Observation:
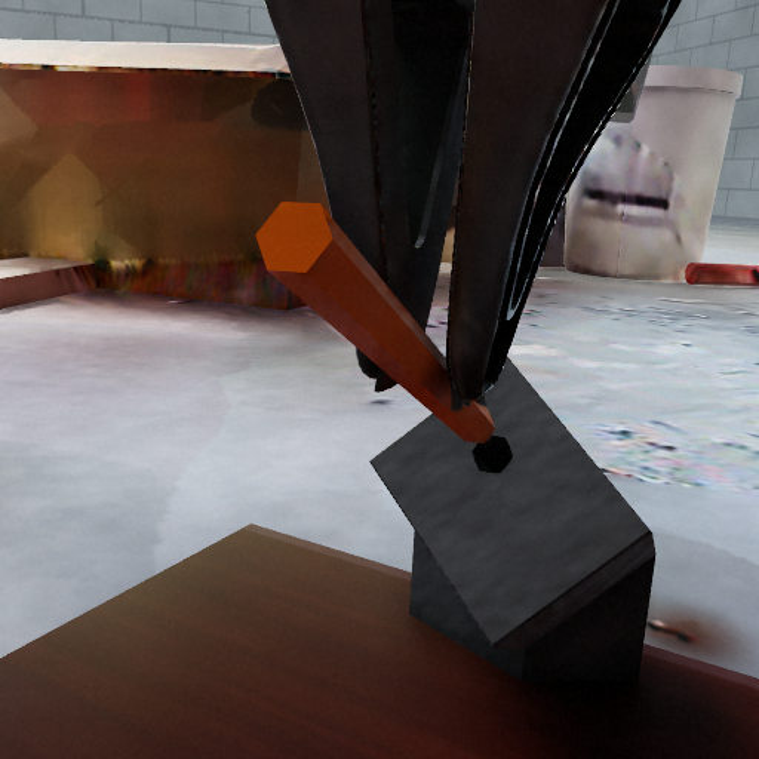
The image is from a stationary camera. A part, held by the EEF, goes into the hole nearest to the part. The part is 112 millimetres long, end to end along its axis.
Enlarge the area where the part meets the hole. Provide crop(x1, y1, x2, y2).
crop(430, 340, 580, 490)
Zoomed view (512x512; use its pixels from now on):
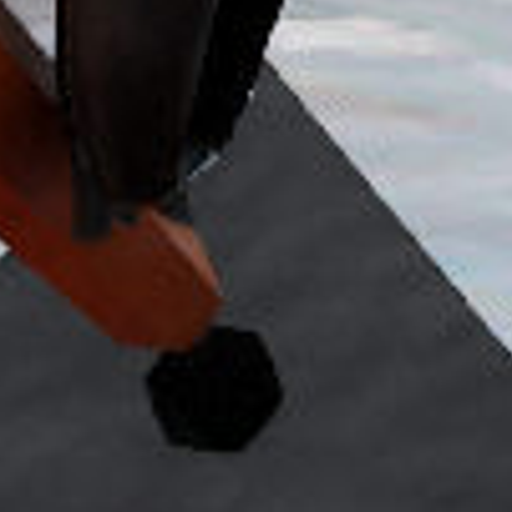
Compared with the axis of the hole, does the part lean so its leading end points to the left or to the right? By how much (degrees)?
2° left
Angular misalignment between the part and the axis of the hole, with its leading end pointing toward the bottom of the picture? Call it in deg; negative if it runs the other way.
-5
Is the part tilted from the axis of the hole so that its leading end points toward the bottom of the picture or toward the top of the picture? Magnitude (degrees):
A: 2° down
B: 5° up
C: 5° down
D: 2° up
B
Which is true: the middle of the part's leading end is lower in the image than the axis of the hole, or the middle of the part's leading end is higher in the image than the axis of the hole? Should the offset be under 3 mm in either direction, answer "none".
none
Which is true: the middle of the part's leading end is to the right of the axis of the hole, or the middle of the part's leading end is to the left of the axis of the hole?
Right
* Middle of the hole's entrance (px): (213, 388)
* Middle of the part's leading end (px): (206, 340)
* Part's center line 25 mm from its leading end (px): (135, 267)
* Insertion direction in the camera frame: [0.33, 0.31, 0.89]
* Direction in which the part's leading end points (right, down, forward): [0.29, 0.24, 0.93]
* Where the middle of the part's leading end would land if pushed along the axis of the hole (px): (250, 391)
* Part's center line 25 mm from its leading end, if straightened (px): (116, 235)
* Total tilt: 5°
